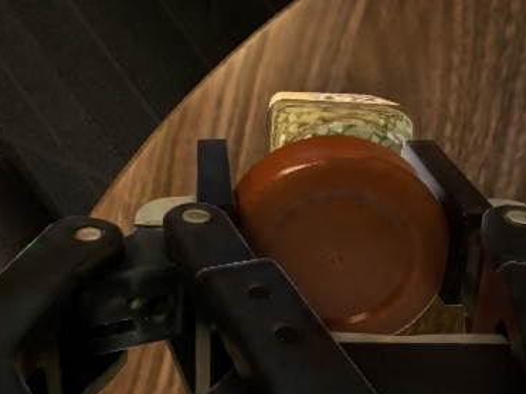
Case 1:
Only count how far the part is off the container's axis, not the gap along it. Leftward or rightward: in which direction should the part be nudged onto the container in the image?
Rightward

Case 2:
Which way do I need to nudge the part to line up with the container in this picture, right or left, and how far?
Right, 6.8 mm

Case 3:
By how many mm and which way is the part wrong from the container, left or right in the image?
6.8 mm left

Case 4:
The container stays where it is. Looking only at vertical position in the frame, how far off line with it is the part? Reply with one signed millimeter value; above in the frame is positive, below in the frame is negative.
-4.1 mm

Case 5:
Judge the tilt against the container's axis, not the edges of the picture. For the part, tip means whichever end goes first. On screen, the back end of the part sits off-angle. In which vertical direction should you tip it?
Up

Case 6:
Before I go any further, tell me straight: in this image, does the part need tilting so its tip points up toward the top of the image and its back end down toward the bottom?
No

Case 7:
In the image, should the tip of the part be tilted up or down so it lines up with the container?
down

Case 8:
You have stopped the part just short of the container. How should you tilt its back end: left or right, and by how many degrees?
Left, 6°
